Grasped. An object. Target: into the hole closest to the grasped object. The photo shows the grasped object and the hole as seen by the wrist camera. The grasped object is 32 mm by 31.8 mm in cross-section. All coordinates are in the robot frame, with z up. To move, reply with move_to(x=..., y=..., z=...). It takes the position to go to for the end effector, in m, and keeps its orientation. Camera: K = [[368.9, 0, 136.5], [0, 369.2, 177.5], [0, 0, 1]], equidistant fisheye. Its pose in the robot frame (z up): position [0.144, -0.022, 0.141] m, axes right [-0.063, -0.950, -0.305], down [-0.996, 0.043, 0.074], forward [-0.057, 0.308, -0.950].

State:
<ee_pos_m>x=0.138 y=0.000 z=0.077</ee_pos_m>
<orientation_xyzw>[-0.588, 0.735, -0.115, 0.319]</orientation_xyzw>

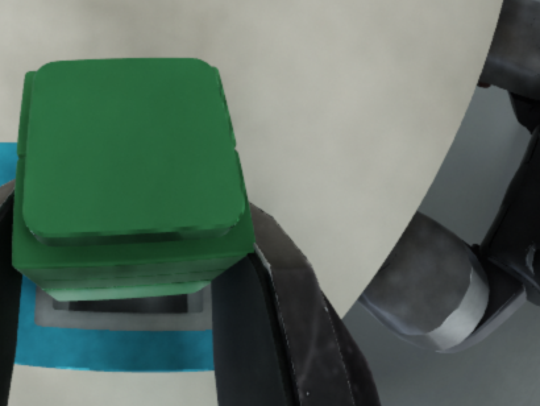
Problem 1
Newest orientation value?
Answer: [-0.588, 0.735, -0.115, 0.319]

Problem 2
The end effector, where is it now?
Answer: x=0.138 y=0.000 z=0.077

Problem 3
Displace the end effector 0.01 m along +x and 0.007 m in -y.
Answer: move_to(x=0.148, y=-0.007, z=0.077)

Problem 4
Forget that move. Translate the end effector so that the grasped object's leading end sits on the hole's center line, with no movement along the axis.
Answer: move_to(x=0.138, y=-0.001, z=0.077)
